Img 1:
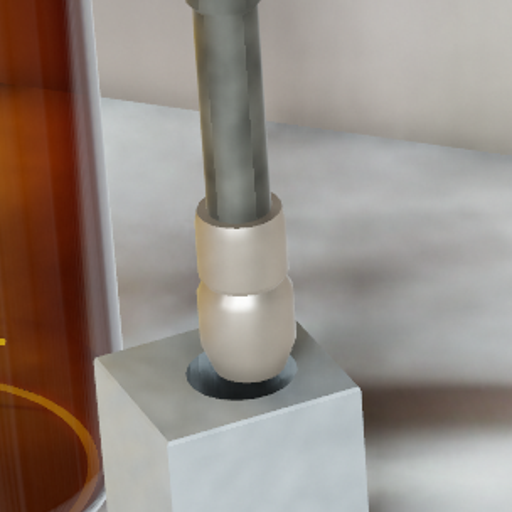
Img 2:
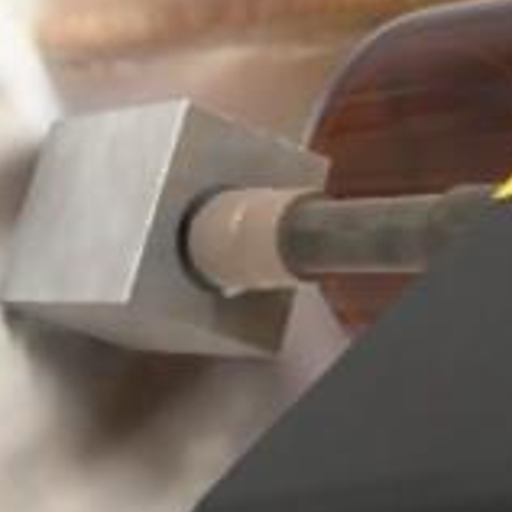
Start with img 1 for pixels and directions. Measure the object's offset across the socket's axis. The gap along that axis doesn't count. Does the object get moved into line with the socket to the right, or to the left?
left

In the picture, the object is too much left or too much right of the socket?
Too much right

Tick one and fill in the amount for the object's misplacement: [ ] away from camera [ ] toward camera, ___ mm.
Toward camera, 1.4 mm

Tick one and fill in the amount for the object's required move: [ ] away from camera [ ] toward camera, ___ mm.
Away from camera, 1.4 mm

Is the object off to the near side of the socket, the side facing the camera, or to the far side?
near
